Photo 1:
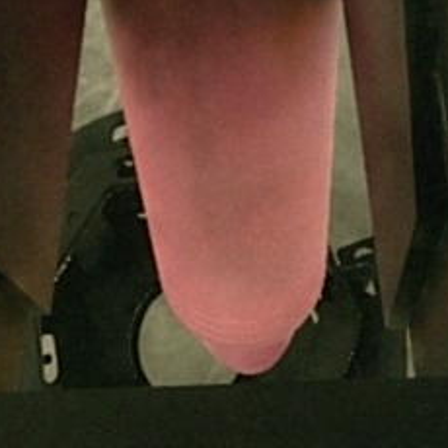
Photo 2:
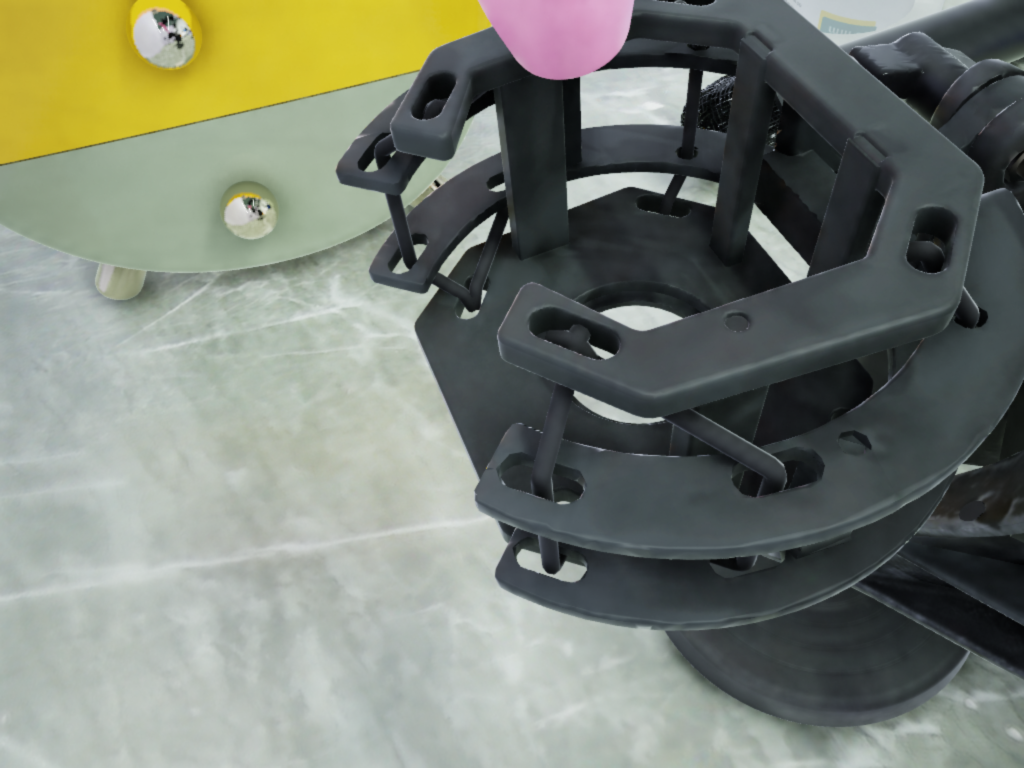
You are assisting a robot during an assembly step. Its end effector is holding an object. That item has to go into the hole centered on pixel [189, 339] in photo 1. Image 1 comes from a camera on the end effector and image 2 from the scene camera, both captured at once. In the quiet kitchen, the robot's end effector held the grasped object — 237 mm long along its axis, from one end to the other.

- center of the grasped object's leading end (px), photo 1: x=248, y=333
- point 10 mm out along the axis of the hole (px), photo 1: x=187, y=334
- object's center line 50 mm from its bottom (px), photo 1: x=240, y=227
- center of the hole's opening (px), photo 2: x=639, y=347
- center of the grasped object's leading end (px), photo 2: x=570, y=37
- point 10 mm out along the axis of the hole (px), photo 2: x=640, y=310
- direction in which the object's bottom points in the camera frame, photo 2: [0.23, 0.41, 0.88]
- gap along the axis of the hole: 52 mm
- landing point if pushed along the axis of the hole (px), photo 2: x=584, y=293
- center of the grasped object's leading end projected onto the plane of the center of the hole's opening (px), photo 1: x=250, y=361
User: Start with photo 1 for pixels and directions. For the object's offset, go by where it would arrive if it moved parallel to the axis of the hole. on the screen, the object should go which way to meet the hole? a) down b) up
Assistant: b
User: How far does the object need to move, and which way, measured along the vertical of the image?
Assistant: 5 mm toward the top
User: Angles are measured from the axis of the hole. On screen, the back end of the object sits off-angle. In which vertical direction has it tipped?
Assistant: Up
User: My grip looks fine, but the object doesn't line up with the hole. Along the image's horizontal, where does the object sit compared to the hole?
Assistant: To the right of it.
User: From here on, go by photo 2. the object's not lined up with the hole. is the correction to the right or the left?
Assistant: to the right
